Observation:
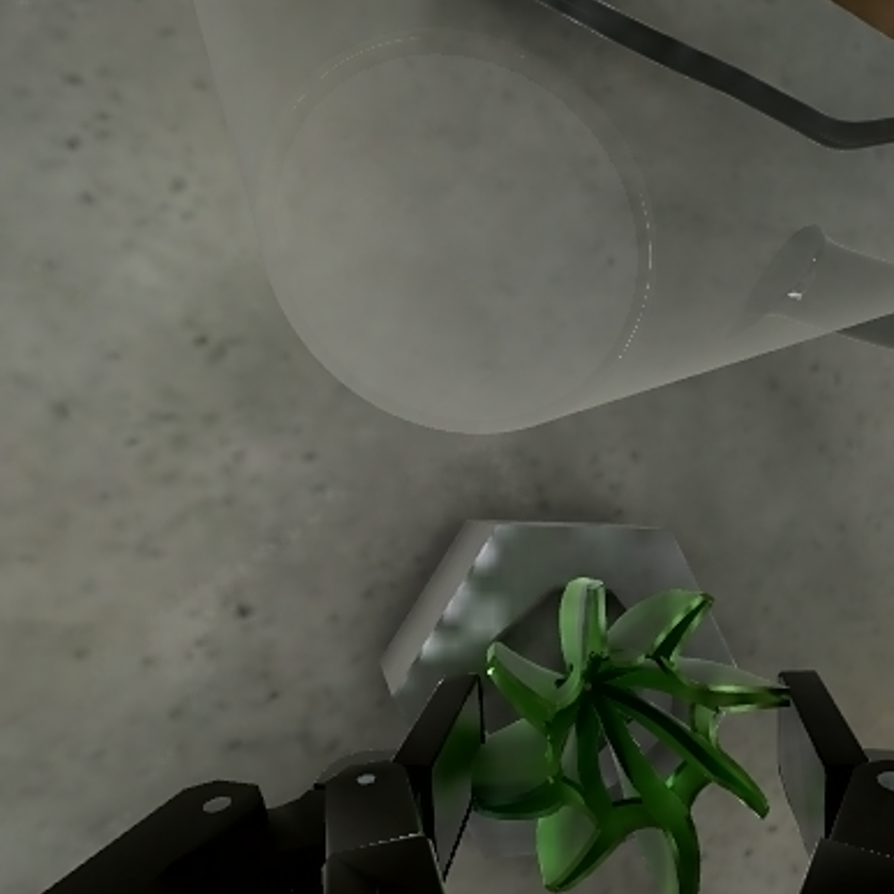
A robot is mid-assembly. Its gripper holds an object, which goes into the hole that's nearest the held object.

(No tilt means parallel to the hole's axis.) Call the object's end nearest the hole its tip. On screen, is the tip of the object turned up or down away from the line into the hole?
down
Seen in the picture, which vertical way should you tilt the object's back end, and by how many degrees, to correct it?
Down, 2°
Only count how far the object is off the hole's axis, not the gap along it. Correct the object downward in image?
Yes
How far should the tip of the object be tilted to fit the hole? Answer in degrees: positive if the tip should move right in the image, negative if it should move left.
-10°
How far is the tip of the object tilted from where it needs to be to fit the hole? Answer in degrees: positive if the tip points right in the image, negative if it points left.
+10°
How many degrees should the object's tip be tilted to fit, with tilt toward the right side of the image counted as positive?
-10°
